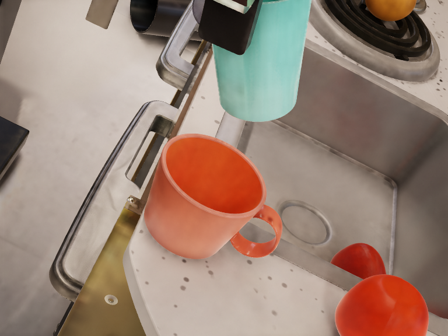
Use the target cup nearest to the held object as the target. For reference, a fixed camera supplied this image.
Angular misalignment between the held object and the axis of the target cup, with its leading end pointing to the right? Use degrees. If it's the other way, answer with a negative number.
+25
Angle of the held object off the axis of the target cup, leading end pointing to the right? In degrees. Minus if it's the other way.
+25
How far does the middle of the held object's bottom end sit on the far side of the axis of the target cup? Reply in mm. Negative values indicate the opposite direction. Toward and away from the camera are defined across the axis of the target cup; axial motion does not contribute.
+5.7
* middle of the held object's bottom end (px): (257, 99)
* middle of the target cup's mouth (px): (215, 173)
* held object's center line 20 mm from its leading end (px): (257, 64)
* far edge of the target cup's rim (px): (231, 147)
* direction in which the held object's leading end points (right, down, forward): [0.02, 0.77, 0.64]
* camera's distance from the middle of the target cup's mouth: 43.8 cm
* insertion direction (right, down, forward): [-0.42, 0.69, 0.59]
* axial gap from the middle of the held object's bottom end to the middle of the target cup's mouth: 46.4 mm
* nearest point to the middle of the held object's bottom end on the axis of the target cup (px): (255, 106)
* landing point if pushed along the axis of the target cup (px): (217, 166)
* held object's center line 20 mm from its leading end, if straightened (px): (276, 68)
